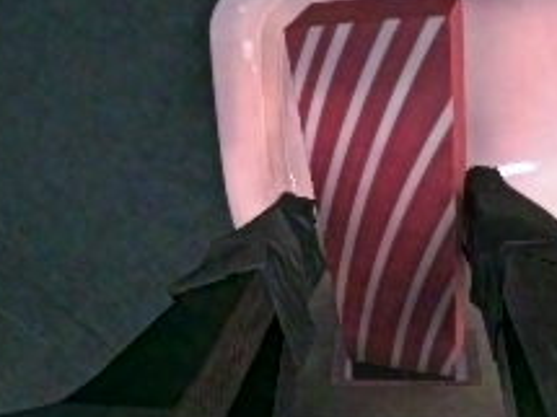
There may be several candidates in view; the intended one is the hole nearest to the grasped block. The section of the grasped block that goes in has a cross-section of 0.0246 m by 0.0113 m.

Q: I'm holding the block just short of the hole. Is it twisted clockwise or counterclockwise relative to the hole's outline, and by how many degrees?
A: Clockwise, 15.4 degrees.
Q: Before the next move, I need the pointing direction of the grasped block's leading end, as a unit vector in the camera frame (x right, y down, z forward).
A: [0.11, 0.78, 0.61]
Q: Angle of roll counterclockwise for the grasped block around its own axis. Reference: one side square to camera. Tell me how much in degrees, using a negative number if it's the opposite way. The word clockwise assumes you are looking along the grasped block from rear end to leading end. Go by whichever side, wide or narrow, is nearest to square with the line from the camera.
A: -19.3
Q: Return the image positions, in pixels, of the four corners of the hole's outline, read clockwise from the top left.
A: (348, 333), (462, 334), (468, 380), (345, 379)
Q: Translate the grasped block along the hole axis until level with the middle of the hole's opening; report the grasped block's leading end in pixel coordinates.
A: (406, 355)
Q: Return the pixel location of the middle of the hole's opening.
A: (406, 356)
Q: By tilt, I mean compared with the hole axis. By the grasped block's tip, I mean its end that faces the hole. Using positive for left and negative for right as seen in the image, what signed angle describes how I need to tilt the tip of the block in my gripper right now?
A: 5.8°
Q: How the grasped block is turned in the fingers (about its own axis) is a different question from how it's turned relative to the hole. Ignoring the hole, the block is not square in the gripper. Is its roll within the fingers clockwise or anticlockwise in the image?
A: Clockwise
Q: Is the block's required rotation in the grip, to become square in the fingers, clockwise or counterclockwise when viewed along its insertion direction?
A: Counterclockwise
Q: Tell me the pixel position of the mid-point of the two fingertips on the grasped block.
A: (390, 203)
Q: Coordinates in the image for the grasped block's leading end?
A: (406, 349)
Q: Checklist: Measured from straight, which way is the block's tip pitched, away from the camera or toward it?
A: The tip is pitched 2.5° away from the camera.
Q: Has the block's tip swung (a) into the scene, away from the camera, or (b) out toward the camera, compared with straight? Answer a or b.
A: a
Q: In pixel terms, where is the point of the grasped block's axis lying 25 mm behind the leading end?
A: (397, 269)
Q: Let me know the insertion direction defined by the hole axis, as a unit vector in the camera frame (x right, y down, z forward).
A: [0.00, 0.81, 0.59]
